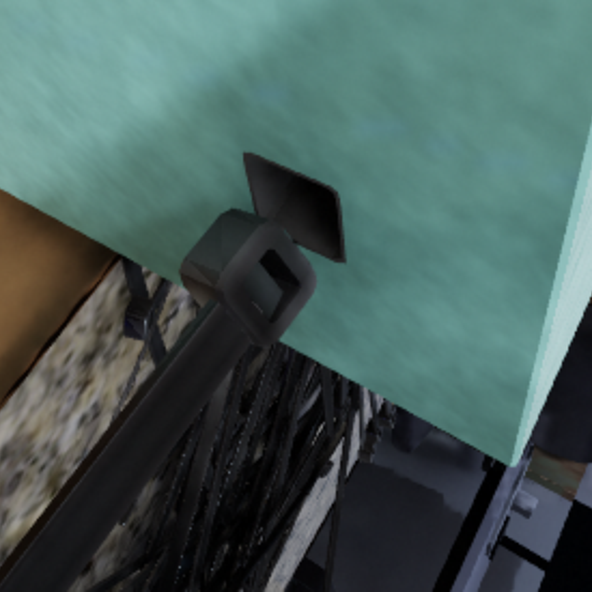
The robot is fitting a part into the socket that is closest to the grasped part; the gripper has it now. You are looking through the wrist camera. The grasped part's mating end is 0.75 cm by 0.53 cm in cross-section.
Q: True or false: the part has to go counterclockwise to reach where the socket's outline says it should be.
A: False.

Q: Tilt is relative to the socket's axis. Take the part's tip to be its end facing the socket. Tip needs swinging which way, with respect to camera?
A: Away from the camera.

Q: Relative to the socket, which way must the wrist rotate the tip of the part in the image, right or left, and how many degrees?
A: Left, 3 degrees

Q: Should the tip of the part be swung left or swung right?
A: It should be swung left.
